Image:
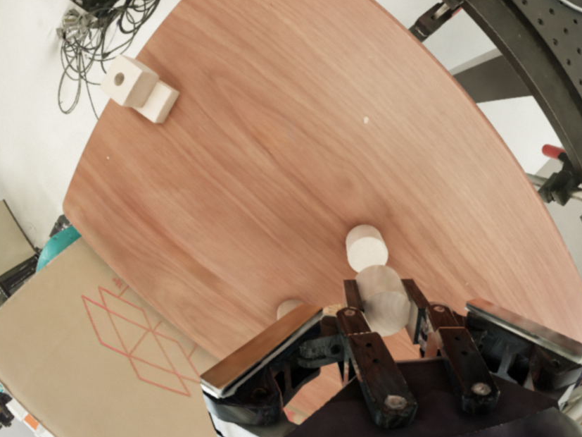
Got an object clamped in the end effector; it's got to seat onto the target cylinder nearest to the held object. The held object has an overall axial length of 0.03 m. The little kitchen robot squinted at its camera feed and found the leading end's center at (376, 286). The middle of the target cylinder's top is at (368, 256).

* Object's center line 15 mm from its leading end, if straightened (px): (380, 299)
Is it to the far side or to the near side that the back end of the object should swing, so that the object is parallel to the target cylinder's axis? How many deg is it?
0 degrees
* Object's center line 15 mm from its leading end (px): (380, 299)
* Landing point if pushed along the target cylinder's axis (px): (369, 260)
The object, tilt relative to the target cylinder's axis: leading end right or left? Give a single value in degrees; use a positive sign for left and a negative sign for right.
1
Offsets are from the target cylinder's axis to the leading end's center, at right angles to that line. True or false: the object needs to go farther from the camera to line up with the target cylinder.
False
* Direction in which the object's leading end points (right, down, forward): [-0.05, -0.32, 0.94]
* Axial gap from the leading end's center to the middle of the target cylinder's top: 38.2 mm
